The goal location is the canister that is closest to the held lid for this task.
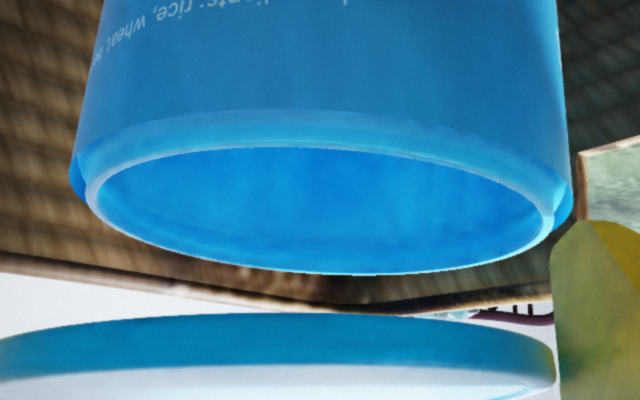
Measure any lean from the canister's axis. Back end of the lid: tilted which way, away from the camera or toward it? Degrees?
Toward the camera, 6°

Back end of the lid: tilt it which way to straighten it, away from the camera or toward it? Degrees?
Away from the camera, 6°

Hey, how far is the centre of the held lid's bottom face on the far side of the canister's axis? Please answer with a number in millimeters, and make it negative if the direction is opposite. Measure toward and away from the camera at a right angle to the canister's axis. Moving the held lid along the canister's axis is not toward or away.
1.0

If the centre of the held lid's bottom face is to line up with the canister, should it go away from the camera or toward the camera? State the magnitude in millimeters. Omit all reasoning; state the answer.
toward, 1.0 mm

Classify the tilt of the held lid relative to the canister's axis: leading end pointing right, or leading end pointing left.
left

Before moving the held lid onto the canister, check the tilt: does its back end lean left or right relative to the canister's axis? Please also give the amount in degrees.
right, 4°

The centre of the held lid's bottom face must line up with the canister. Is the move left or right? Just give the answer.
right

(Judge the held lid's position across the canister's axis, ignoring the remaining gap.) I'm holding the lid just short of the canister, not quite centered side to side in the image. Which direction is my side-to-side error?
Leftward.
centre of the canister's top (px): (318, 232)
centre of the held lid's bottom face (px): (271, 371)
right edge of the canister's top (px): (535, 247)
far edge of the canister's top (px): (310, 274)
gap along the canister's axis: 27.7 mm
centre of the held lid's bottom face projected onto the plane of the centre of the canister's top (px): (282, 231)
